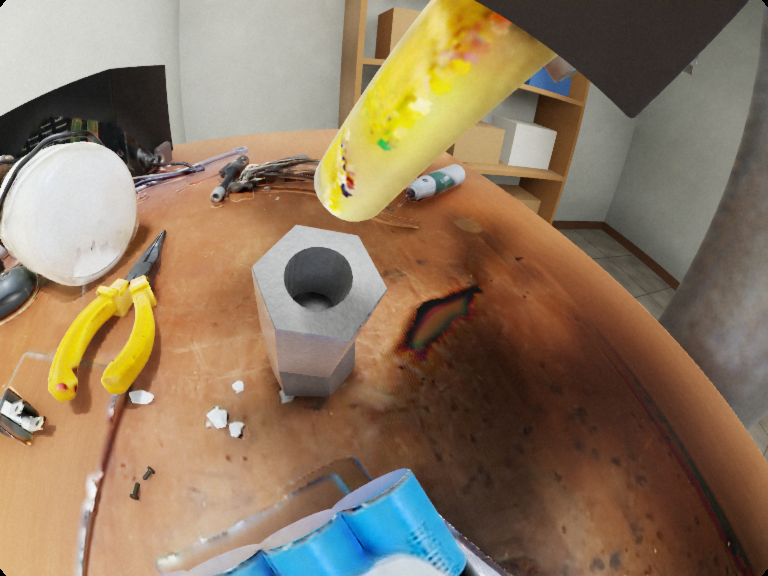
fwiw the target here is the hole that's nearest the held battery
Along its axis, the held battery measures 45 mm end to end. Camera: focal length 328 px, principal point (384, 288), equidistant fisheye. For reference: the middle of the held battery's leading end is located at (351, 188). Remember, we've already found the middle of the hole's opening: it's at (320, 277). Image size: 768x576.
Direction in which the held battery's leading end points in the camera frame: [-0.48, 0.27, 0.83]
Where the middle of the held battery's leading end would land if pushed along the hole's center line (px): (326, 280)
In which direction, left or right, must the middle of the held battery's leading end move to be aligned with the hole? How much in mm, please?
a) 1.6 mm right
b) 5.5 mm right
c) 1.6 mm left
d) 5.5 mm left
c
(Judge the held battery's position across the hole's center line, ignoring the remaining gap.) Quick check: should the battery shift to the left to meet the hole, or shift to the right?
It should shift to the left.
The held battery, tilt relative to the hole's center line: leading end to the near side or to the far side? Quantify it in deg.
Far side, 7.4°
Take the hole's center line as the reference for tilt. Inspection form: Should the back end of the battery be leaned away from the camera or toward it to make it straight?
The back end should be leaned 7.4° away from the camera.
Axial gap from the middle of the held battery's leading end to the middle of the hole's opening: 33.3 mm
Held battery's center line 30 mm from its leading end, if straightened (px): (408, 22)
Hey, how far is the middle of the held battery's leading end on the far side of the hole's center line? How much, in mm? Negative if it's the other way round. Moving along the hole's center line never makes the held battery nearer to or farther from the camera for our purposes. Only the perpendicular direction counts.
-0.4
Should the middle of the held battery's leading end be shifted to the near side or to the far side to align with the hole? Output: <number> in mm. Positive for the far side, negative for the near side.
0.4
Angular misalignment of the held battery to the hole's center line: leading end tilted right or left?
Left
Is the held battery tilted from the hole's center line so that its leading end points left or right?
Left
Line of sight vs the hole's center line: 29.6°
